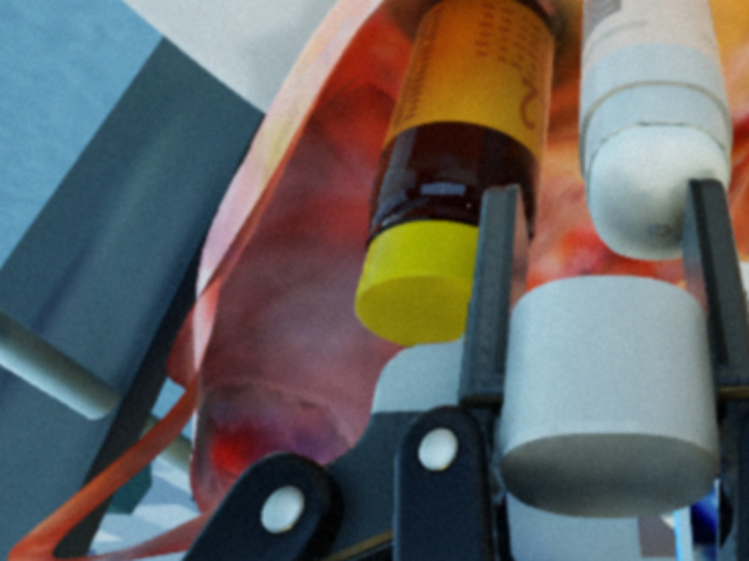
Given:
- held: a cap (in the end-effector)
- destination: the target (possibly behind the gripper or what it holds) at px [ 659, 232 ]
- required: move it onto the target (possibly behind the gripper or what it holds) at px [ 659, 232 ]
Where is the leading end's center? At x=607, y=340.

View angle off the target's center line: 57 deg
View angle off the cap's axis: 67 deg
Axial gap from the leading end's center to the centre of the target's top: 22.1 mm
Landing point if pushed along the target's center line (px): x=607, y=226

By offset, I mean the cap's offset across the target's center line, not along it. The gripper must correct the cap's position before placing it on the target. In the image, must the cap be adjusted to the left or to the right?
To the right

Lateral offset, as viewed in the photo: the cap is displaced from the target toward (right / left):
Left

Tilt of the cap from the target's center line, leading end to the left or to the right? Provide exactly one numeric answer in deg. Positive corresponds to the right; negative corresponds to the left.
0

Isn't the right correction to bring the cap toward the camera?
No

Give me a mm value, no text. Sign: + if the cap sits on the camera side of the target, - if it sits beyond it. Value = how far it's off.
2.6
